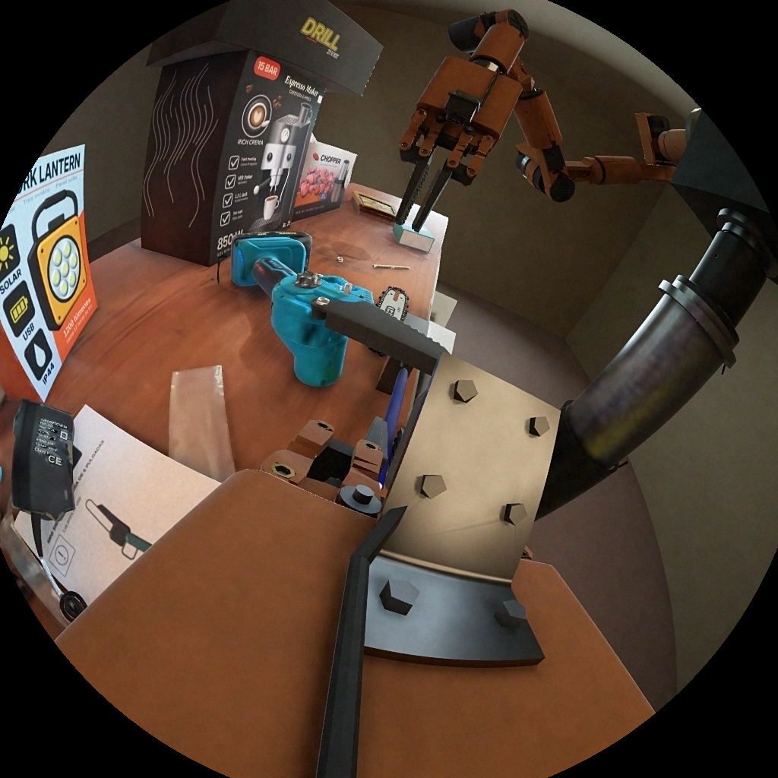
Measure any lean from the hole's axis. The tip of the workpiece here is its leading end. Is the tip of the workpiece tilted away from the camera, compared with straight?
Yes

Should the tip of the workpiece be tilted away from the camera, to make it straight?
No

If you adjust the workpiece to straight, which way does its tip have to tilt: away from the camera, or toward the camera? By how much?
Toward the camera, 12 degrees

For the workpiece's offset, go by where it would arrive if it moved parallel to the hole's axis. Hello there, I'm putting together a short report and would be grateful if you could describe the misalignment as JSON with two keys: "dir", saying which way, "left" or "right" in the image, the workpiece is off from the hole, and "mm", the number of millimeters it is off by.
{"dir": "right", "mm": 2}
